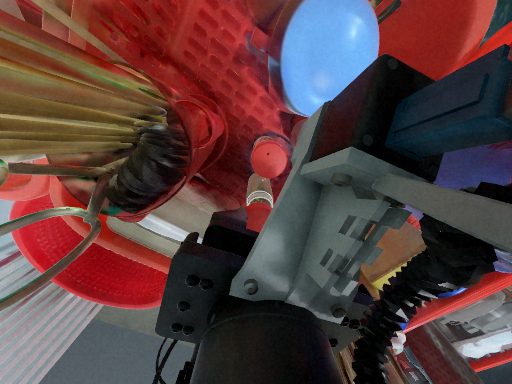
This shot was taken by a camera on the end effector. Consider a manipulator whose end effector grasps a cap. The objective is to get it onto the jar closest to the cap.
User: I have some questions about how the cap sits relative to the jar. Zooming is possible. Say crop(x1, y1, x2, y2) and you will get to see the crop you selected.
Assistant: crop(200, 160, 300, 260)
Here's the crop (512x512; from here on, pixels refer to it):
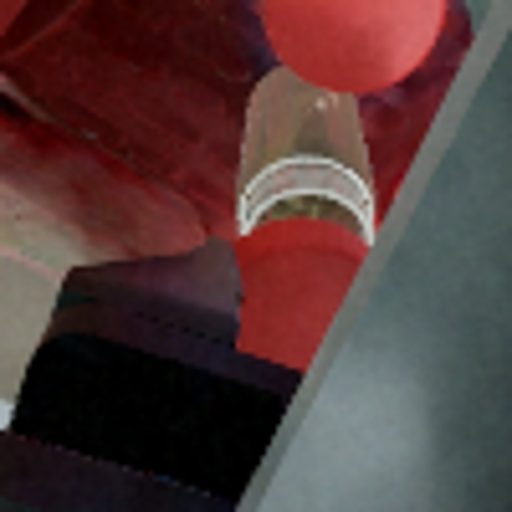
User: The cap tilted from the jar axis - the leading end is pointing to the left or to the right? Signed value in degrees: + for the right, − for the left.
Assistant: -4
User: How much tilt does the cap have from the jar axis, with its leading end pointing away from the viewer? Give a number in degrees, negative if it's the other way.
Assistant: 11
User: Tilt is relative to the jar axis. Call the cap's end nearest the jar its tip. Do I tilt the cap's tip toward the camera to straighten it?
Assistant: Yes.
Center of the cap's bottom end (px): (298, 307)
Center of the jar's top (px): (307, 248)
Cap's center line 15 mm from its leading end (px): (304, 337)
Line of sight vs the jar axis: 31 degrees
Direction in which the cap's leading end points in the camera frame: [-0.06, -0.23, 0.97]
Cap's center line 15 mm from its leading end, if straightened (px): (299, 350)
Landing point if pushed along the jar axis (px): (297, 246)
